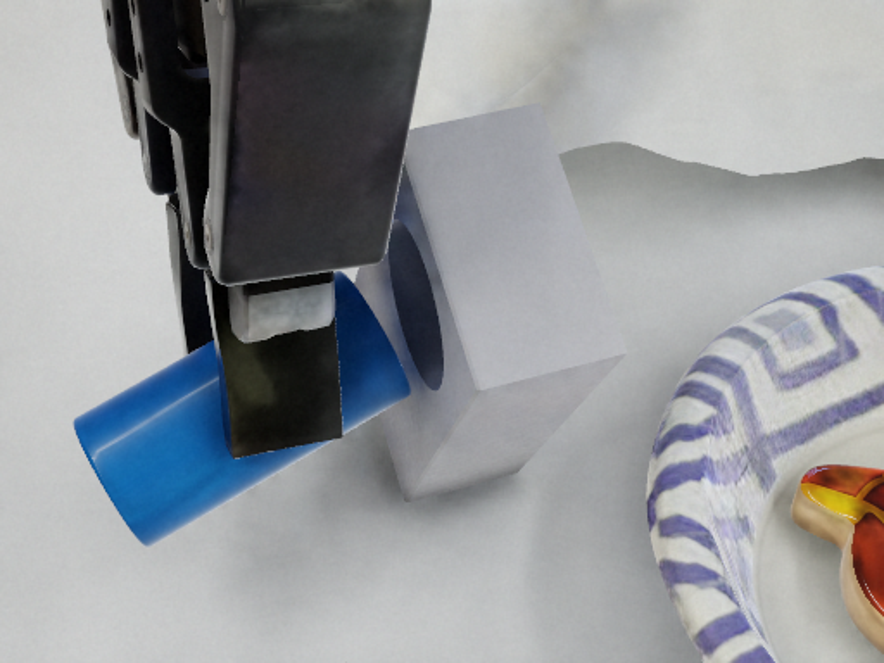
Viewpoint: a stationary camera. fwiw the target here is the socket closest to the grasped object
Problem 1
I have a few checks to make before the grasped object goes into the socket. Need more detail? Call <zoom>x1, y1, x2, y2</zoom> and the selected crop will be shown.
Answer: <zoom>0, 80, 540, 620</zoom>
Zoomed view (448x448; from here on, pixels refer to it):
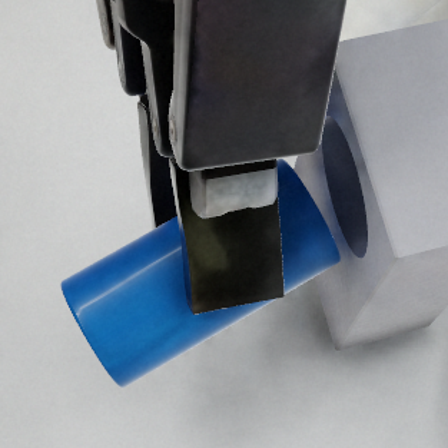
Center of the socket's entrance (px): (343, 187)
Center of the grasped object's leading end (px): (311, 209)
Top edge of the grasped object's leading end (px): (281, 157)
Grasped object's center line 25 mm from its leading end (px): (221, 261)
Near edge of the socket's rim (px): (360, 183)
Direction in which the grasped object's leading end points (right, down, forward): [0.86, -0.49, 0.16]
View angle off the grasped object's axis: 83°
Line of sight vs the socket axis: 77°
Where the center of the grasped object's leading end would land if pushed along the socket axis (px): (334, 203)
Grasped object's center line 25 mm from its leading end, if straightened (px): (210, 233)
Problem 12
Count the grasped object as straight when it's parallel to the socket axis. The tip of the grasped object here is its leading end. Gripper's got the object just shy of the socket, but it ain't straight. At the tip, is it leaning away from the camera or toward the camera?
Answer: Toward
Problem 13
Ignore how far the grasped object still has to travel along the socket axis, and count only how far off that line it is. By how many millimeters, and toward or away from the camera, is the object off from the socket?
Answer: 14 mm away from the camera.
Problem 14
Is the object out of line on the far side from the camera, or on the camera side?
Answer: On the far side from the camera, 14 mm.
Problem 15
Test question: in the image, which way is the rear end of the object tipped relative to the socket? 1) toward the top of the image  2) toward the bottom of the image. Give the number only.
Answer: 2
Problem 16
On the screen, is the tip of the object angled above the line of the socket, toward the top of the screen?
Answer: Yes
